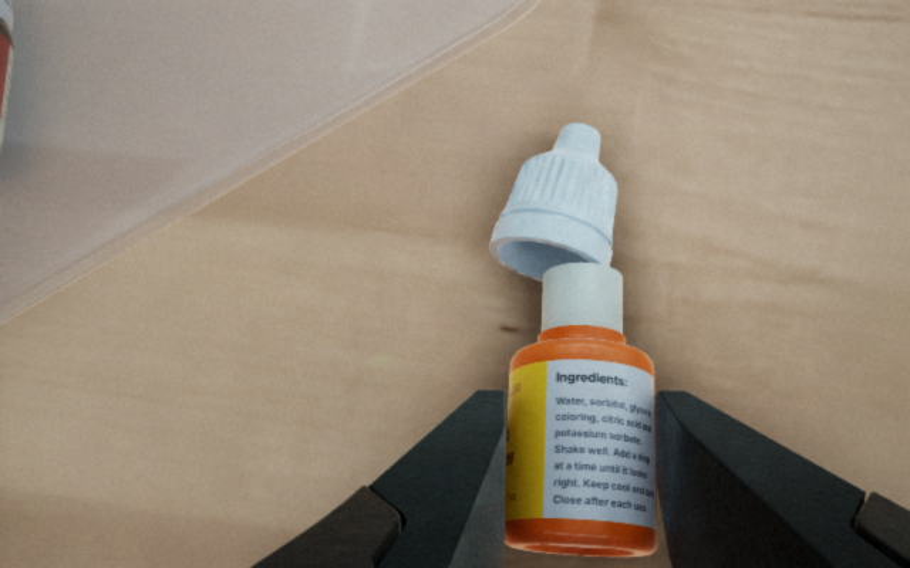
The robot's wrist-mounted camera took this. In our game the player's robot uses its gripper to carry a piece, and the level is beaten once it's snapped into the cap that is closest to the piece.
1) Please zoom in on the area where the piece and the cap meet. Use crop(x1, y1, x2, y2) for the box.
crop(350, 120, 790, 560)
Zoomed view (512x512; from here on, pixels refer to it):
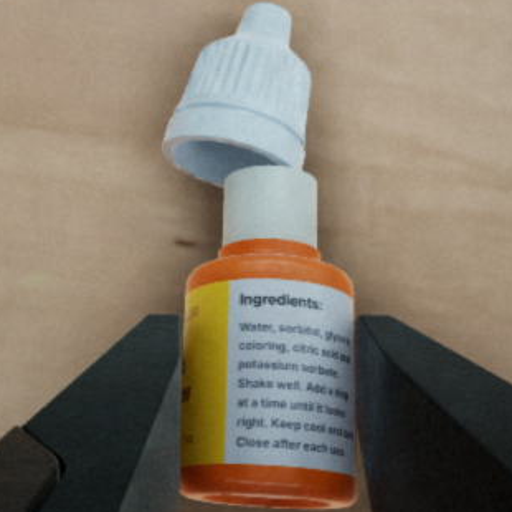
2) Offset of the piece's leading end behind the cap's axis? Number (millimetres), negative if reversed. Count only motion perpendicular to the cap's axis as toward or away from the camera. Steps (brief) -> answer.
Leading end at (270, 183), cap at (229, 166)
Gap along the axis ≈ 1.7 mm
Pushed straight in, it lands at (273, 170)
Its miss has a component of 6.9 px toward the viewer
Scale that way ≈ 2.91 px/mm
Offset = 6.9 / 2.91 = 2.4 mm
=> -2.4
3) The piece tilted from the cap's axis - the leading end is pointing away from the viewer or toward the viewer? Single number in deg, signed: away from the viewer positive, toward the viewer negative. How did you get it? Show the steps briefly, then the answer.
If it were straight, the piece would be seen about 70° from end-on
It's seen about 68° from end-on
Its tail end leans 70 - 68 = 2° toward the viewer, so its leading end points away from the viewer
=> 2
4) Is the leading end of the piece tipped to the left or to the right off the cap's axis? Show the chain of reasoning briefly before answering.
Leading end at (270, 183)
30 mm back along its center line: (266, 443)
If it were straight, that would be at (208, 434)
The difference has a component of 58.3 px to the right
At about 9.36 px/mm, that's 58.3 / 9.36 = 6.2 mm
Its tail end leans asin(6.2 / 30) = 12° that way, so its leading end points to the left
=> Left
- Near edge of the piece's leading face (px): (275, 165)
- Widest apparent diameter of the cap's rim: 119 px
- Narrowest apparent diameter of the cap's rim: 41 px
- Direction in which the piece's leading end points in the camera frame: [0.07, -0.93, 0.36]
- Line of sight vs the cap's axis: 70°
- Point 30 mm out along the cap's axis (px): (165, 408)
